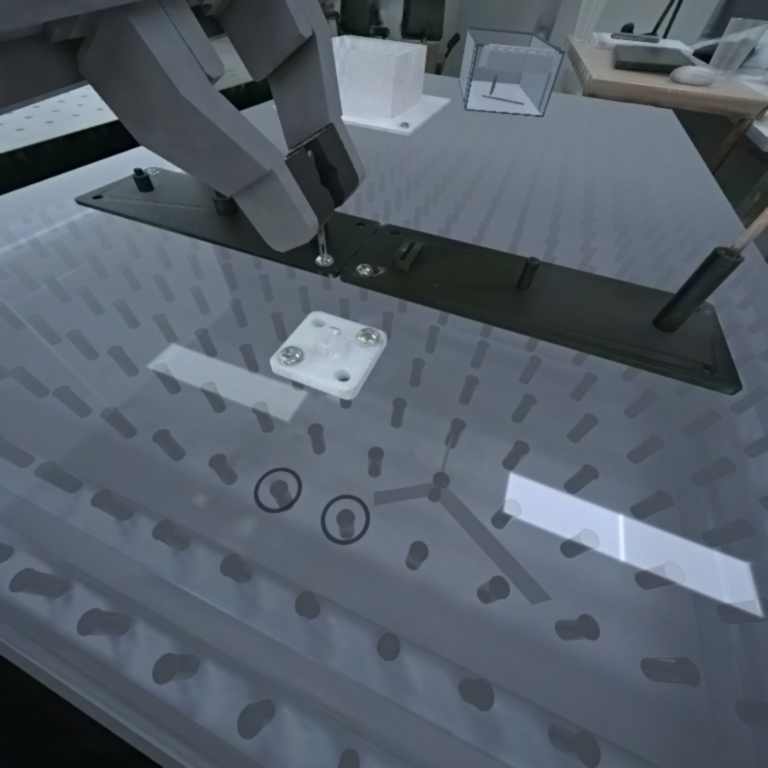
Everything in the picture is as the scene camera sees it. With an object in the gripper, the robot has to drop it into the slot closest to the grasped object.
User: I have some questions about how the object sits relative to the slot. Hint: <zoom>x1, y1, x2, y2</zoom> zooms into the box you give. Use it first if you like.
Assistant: <zoom>190, 170, 400, 380</zoom>
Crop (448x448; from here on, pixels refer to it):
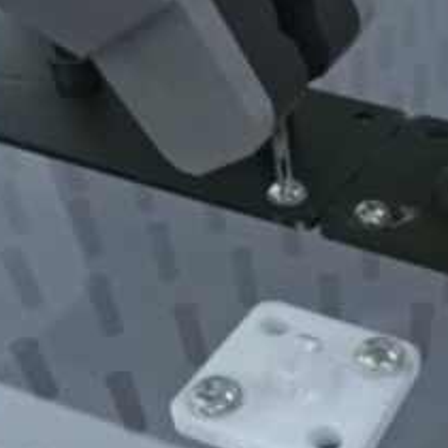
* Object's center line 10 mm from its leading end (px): [280, 141]
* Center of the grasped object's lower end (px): [287, 197]
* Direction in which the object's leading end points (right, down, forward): [-0.03, 0.56, 0.83]
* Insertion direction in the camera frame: [-0.05, 0.63, 0.78]
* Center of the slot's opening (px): [299, 355]
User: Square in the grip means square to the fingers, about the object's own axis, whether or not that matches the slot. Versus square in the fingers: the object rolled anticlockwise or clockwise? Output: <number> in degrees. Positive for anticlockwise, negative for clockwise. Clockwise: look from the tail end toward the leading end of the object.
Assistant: 20
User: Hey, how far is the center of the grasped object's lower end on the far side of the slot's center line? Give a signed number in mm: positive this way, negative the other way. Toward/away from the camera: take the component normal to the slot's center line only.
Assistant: 0
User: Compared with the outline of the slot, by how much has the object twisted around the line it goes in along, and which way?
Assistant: Anticlockwise, 20°.
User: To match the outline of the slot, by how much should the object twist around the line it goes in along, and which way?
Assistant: Clockwise, 20°.
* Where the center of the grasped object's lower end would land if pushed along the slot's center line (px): [302, 354]
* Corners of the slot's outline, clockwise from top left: [305, 339], [315, 342], [293, 372], [282, 369]
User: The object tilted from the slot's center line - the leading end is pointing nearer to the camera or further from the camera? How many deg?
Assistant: 5 degrees further
